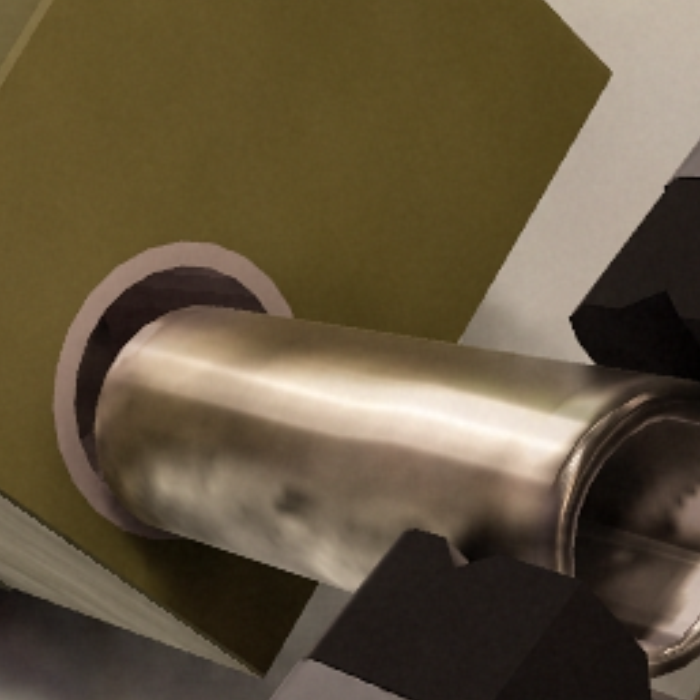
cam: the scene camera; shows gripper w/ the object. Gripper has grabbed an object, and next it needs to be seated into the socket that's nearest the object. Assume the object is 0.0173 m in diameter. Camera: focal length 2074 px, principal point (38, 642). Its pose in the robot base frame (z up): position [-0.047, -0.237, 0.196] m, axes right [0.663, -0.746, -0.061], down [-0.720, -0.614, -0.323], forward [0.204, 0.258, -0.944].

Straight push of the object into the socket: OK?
Not yet. Move the object 1.9 mm toward the top of the picture. Then push it straight in.
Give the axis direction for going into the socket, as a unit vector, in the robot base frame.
[0.00, 0.69, -0.72]
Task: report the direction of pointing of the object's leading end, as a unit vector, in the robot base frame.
[0.02, 0.71, -0.70]
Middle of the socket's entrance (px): (183, 392)
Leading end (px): (187, 418)
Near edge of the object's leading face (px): (91, 401)
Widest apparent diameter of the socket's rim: 254 px
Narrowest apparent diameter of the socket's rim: 209 px
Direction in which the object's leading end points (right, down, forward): [-0.48, -0.22, 0.85]
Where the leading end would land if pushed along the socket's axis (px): (175, 416)
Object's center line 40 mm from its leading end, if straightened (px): (546, 485)
